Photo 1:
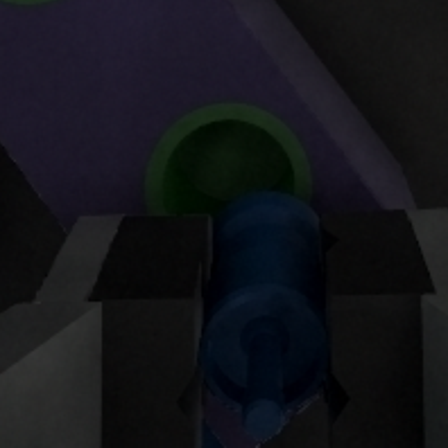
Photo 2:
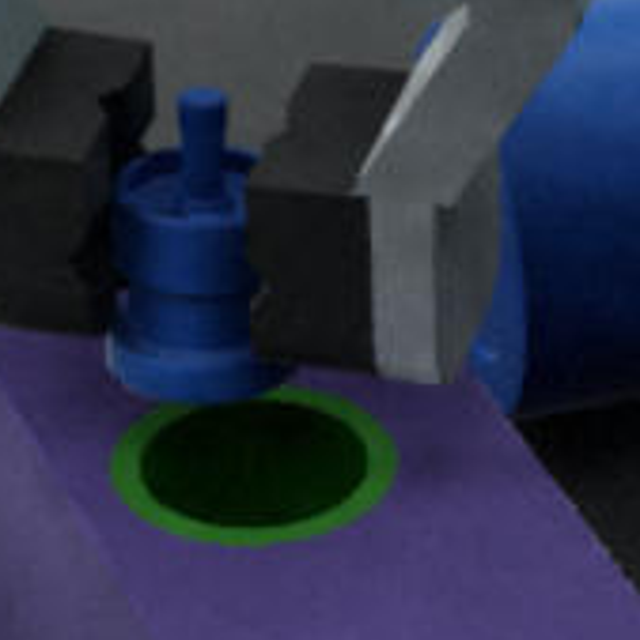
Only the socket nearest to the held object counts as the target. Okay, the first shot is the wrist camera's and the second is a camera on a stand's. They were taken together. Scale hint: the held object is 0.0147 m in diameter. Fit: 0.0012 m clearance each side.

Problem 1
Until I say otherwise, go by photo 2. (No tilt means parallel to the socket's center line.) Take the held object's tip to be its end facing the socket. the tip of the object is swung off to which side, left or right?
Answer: left
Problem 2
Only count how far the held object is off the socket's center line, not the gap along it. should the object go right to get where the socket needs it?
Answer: yes
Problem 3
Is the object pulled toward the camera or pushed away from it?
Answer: pushed
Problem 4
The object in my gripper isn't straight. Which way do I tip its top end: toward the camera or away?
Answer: Toward the camera.
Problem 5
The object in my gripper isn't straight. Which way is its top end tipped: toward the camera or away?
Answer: Away from the camera.
